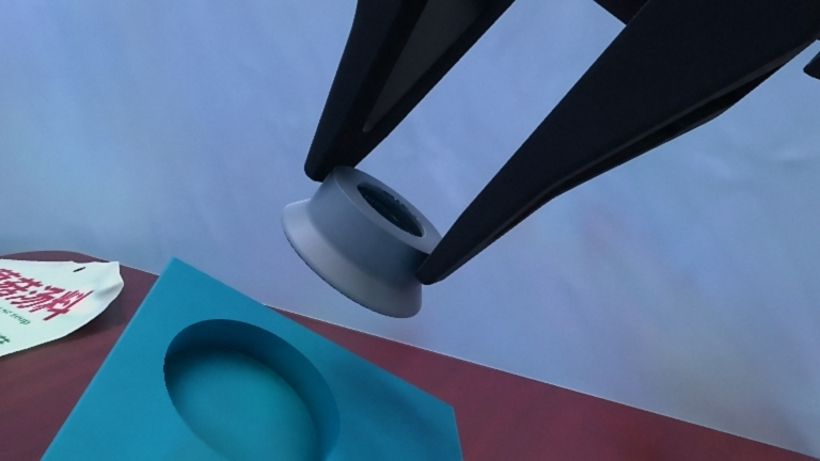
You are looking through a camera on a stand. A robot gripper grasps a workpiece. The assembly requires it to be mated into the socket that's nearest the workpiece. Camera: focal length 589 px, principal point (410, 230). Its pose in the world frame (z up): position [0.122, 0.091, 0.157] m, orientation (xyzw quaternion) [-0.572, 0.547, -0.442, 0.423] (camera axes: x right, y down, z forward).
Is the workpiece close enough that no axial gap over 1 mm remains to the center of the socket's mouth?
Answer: no

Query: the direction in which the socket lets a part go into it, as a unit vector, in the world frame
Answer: [0.10, 0.55, -0.83]
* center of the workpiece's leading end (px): (352, 259)

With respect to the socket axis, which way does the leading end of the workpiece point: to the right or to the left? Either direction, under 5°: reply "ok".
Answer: ok
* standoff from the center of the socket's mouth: 2.81 cm
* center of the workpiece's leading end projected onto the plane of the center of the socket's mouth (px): (288, 344)
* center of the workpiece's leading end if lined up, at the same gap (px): (331, 294)
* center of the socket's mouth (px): (258, 389)

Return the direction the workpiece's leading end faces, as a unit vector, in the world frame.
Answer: [0.06, 0.57, -0.82]
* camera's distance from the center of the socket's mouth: 13.2 cm

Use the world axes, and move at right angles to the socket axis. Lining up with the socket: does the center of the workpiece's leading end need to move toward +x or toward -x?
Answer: -x

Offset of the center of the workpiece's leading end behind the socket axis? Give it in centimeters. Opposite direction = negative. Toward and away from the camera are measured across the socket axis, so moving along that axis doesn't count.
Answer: 1.97

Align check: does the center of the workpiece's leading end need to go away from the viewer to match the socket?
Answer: no
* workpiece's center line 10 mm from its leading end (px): (378, 226)
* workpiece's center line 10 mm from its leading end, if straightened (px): (377, 226)
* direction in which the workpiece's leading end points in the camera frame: [-0.60, 0.75, 0.27]

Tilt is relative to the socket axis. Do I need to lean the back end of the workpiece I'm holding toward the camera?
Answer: Yes.

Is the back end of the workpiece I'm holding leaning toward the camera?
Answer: No.
